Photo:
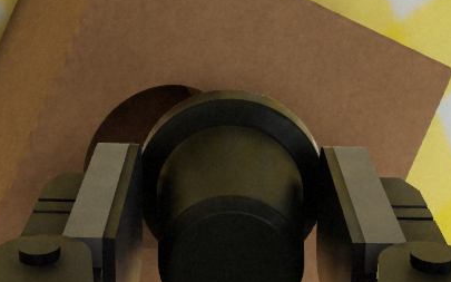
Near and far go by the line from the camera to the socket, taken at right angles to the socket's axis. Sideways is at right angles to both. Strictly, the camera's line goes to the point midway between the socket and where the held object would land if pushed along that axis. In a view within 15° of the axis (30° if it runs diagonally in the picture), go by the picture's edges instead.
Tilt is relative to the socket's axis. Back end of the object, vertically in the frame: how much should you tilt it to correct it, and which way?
19°, up
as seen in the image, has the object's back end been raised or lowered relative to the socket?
it's been lowered.
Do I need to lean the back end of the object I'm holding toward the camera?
No.
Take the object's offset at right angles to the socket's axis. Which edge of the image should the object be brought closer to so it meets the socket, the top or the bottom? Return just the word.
bottom
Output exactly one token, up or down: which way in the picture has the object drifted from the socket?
up
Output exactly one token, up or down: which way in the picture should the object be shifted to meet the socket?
down
